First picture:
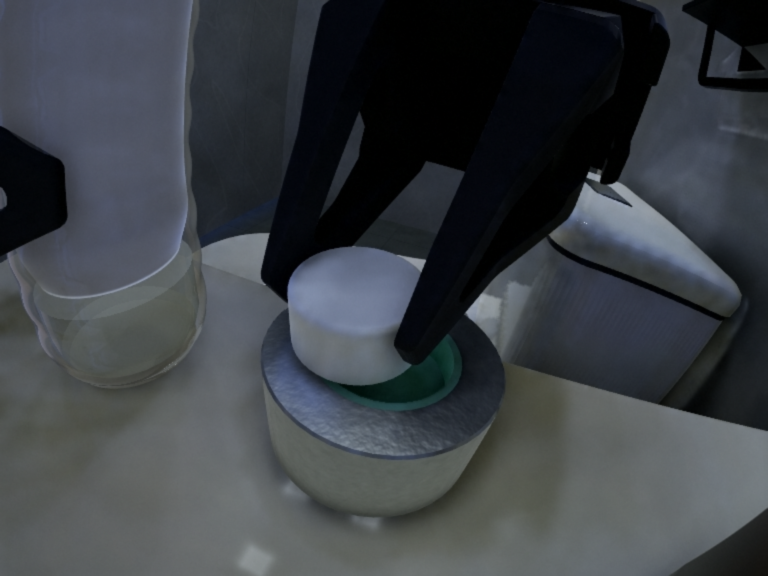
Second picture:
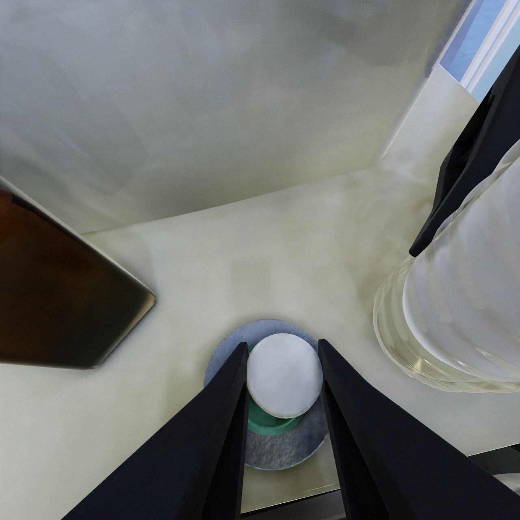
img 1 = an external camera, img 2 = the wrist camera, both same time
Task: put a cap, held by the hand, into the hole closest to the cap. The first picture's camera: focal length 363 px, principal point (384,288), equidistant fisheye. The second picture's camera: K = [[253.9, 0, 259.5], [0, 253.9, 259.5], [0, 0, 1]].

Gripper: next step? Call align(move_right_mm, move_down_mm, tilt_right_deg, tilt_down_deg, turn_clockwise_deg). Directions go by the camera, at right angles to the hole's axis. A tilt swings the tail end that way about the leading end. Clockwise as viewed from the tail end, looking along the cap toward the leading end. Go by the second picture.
align(-7.0, 3.3, 0, 6, 0)
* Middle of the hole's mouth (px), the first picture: (387,349)
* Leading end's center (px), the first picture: (356,333)
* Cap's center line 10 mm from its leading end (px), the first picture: (358,300)
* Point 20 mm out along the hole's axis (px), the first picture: (401,278)
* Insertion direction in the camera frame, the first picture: [-0.14, 0.84, 0.53]
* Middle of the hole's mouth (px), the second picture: (268,385)
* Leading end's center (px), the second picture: (284,377)
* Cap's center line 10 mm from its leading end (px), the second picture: (283,373)
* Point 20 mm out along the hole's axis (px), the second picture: (265,385)
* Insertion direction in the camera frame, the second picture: [0.09, 0.45, 0.89]
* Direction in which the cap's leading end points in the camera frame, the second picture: [0.09, 0.54, 0.84]
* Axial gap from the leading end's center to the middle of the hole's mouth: 3.4 mm
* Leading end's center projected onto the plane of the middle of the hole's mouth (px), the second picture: (284,377)
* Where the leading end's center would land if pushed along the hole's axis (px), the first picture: (355,344)
